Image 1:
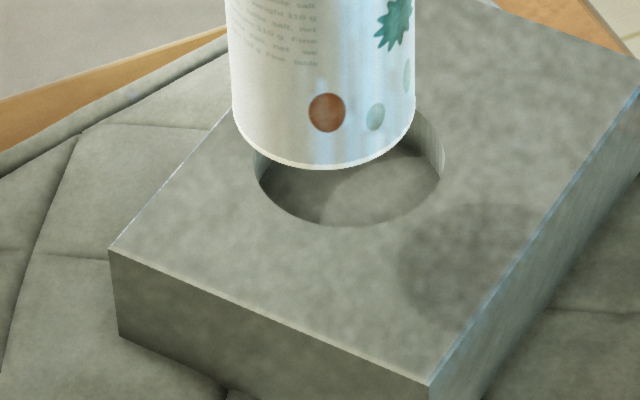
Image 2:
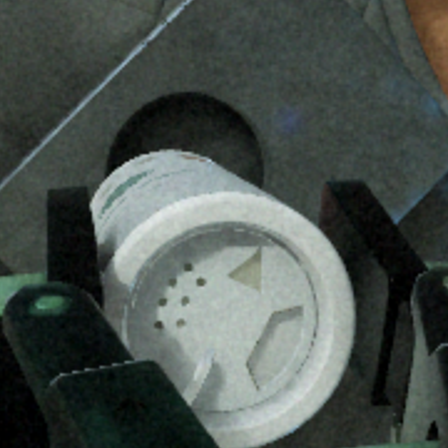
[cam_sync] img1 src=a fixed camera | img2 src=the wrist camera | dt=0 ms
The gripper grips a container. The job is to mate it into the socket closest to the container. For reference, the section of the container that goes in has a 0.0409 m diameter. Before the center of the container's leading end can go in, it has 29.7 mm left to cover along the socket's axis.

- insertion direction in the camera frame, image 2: [0.01, -0.15, 0.99]
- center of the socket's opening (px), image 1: (348, 157)
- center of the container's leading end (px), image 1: (324, 106)

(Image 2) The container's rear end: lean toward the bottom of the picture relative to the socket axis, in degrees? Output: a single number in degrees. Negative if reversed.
+1
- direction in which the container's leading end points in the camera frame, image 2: [0.01, -0.17, 0.99]
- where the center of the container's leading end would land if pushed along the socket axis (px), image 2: (159, 219)
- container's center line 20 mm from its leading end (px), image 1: (321, 41)
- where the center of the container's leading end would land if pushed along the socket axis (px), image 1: (327, 197)

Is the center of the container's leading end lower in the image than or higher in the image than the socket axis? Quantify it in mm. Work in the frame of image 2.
11 mm lower

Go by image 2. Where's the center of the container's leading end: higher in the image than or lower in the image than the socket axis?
lower
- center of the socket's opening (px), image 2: (190, 177)
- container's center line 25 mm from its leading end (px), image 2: (181, 255)
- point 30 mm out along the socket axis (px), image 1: (346, 64)

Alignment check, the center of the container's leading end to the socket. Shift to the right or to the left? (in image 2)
right

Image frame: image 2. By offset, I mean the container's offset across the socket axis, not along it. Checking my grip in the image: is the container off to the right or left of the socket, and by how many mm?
Left, 8 mm
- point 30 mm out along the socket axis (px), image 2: (205, 188)
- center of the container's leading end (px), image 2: (170, 236)
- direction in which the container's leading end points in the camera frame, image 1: [0.02, 0.68, 0.73]

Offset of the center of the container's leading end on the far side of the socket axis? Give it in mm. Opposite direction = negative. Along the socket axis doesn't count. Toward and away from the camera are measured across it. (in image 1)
-13

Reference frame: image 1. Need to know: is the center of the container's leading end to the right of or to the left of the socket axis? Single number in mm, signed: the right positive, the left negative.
-5

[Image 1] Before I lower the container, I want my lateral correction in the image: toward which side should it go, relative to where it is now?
The right.
